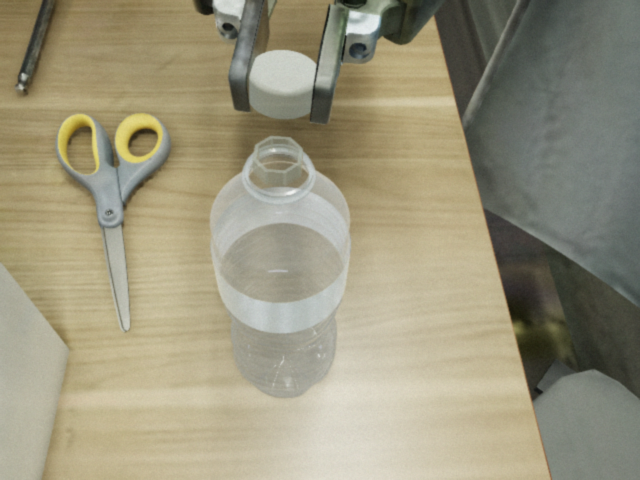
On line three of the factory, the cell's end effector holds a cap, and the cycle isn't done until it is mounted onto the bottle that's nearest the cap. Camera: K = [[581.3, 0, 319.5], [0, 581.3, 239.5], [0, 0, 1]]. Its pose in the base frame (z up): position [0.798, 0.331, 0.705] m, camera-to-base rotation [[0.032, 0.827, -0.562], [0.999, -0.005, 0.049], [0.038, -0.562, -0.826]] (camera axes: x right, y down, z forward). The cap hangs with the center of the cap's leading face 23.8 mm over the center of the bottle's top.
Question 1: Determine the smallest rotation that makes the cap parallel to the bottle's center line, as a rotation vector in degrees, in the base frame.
[3, 4, 0]

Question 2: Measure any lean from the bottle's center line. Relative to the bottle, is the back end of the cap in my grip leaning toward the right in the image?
Yes

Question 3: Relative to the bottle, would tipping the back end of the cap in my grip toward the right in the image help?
No

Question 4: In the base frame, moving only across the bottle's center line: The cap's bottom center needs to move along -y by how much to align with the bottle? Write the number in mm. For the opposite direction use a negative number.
+2.3

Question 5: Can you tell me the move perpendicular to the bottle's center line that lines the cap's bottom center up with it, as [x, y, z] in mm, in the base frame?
[6.0, -2.3, 0.0]

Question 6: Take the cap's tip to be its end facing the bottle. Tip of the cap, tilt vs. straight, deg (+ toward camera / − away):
4.1°

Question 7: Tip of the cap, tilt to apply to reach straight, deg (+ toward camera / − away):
-4.1°

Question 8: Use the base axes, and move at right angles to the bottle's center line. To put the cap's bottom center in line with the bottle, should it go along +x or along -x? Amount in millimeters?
6.0 mm +x

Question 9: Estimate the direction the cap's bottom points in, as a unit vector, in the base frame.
[0.07, -0.05, -1.00]

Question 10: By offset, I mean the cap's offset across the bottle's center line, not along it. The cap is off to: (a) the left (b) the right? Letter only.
b

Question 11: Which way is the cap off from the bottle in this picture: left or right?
right

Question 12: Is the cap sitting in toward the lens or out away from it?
out

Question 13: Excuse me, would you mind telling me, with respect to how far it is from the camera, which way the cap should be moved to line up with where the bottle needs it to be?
Nearer the camera

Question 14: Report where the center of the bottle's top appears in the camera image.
(277, 154)

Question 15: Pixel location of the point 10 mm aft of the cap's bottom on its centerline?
(284, 72)

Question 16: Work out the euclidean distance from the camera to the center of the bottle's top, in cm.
22.8 cm

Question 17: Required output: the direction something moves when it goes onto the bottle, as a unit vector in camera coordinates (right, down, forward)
[-0.04, 0.56, 0.83]

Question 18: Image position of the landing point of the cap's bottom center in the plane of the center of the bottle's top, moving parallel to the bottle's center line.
(283, 142)

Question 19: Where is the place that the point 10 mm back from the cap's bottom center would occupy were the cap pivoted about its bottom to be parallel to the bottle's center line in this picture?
(282, 74)
